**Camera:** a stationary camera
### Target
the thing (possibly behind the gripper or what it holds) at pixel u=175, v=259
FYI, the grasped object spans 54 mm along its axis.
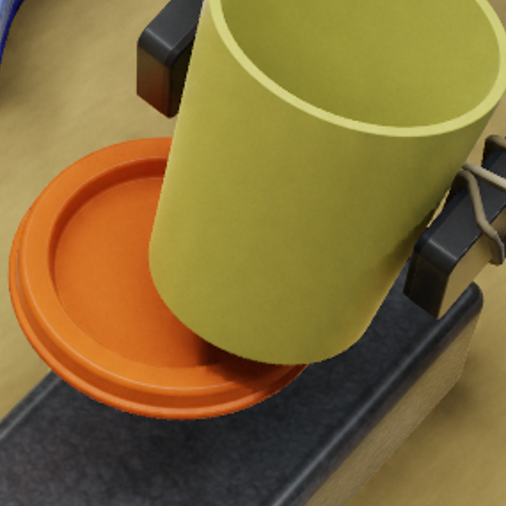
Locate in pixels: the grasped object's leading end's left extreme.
(147, 246)
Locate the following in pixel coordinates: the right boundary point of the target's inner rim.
(298, 283)
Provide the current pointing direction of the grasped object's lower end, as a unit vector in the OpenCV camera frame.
[-0.26, 0.68, 0.68]
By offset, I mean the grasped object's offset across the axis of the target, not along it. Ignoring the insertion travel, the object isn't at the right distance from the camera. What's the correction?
Move it farther from the camera.
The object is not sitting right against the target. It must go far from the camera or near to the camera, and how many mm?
Far from the camera, by 5.8 mm.
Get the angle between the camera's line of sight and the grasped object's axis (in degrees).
46.4
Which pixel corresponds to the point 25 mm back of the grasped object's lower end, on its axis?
(305, 165)
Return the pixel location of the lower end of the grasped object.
(260, 278)
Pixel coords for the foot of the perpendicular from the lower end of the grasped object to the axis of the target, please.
(179, 231)
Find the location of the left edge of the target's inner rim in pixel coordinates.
(51, 235)
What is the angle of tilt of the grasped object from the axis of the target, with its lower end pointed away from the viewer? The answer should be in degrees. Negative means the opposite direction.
-11.2
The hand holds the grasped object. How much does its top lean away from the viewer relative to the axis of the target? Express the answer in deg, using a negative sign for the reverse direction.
11.2
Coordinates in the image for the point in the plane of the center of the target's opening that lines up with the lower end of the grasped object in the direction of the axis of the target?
(254, 306)
